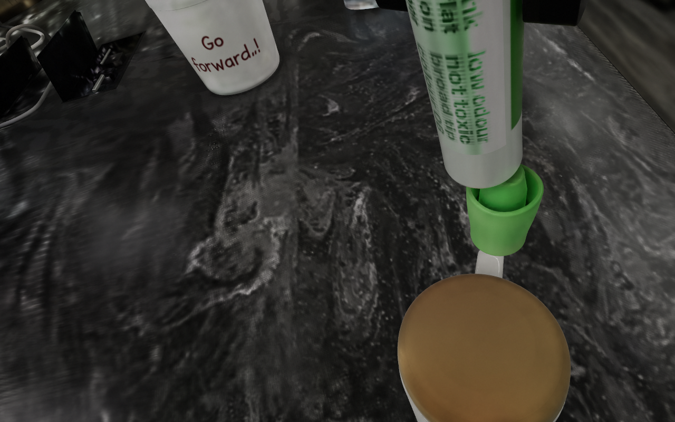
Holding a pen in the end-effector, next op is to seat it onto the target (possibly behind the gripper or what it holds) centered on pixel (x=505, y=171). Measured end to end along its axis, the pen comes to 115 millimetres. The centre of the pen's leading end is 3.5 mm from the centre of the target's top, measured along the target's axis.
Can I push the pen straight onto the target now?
No. Tilt the pen's top 4° to the right and 12° away from the viewer, pivoting on its lower end. Move the pen 5.7 mm to the right. Then push it straight on.

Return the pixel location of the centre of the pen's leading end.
[481, 157]

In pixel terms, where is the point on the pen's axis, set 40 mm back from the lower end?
[467, 28]

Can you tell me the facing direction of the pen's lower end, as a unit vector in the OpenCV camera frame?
[0.36, 0.42, 0.83]

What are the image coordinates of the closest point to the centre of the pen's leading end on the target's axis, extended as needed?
[506, 162]

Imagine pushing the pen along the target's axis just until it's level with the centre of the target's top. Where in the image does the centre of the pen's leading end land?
[481, 166]
